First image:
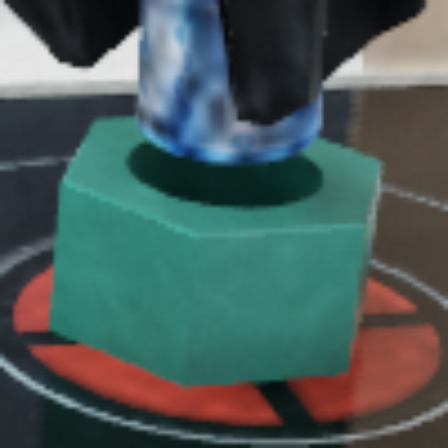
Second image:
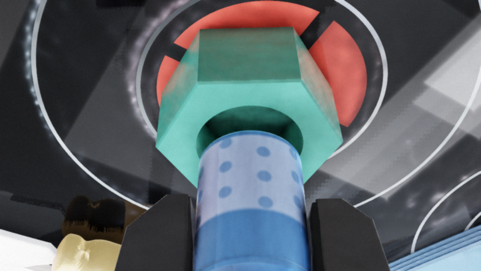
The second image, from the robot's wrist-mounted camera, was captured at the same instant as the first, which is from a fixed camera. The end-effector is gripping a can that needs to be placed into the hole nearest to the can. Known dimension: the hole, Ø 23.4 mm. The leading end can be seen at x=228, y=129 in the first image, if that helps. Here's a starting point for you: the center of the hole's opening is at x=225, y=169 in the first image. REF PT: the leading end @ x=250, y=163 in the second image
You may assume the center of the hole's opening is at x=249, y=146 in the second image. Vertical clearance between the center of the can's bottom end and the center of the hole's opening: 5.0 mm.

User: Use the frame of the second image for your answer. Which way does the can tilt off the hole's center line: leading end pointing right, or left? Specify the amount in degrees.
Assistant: Right, 1°
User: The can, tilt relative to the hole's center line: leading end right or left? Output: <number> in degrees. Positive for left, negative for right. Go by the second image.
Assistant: -1
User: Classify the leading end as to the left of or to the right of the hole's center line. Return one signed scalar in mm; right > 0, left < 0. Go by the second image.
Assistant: -0.1
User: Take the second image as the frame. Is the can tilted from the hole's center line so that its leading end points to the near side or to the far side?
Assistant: Near side
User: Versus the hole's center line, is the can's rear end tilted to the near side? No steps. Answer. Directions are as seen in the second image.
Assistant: No
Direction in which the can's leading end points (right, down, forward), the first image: [-0.04, 0.92, 0.39]
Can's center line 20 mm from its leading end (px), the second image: x=251, y=244
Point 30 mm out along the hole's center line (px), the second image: x=255, y=263
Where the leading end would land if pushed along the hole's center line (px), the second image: x=249, y=146
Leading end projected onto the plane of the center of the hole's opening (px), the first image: x=223, y=169
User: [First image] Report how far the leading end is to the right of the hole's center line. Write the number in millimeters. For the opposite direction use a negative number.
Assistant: -0.2
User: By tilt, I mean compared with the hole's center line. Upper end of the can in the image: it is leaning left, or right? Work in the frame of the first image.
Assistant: left
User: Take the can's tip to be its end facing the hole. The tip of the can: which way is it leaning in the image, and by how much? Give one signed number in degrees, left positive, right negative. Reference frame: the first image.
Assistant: -3°
